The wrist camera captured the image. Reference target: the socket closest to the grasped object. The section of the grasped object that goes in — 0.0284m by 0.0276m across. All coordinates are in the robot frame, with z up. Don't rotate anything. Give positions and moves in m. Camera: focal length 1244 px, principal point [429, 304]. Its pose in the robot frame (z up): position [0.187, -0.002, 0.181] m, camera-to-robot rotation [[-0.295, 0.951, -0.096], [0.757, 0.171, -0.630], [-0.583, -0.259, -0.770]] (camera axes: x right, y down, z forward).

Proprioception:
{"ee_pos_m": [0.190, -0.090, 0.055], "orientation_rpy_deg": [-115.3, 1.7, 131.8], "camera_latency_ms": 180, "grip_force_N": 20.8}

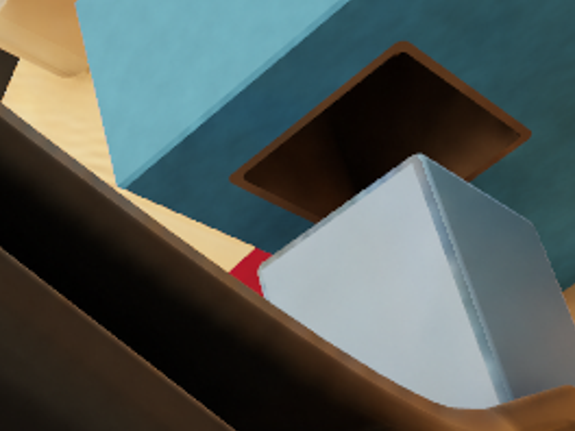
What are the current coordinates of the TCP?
[0.190, -0.090, 0.055]

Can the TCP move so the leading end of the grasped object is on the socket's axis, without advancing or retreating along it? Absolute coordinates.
[0.188, -0.088, 0.056]
